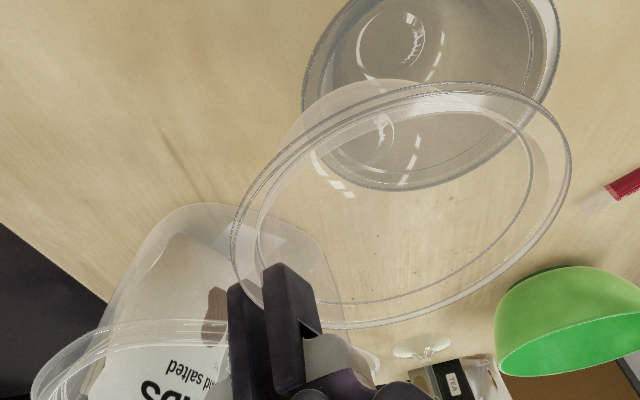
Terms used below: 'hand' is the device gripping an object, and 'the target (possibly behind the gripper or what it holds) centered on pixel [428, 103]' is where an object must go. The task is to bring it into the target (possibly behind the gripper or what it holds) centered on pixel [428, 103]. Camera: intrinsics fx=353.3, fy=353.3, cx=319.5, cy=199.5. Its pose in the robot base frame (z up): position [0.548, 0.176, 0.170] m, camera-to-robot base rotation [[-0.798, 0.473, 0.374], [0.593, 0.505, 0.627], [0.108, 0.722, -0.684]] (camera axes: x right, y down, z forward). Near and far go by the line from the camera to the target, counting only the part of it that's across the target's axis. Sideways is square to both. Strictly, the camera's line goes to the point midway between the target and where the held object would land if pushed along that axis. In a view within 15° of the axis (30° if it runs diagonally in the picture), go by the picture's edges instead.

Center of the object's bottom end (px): [355, 141]
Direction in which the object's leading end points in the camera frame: [-0.19, -0.68, 0.71]
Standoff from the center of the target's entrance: 4 mm
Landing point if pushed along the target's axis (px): [353, 135]
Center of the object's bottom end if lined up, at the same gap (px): [431, 109]
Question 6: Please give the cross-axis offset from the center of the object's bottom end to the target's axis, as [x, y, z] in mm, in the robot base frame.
[-30.2, 6.2, 0.0]
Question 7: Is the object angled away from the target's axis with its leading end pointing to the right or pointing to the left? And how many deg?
5° left
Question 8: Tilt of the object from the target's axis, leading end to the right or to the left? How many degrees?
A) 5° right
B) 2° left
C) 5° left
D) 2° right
C
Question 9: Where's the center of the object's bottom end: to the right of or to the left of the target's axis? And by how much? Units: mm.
31 mm left
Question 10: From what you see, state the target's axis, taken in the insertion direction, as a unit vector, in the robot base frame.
[0.00, 0.00, -1.00]
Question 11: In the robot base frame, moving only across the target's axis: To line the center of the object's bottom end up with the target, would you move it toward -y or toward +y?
+y
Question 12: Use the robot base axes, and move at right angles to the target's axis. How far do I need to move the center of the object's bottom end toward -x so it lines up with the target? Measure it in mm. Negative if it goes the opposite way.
30
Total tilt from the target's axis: 5°
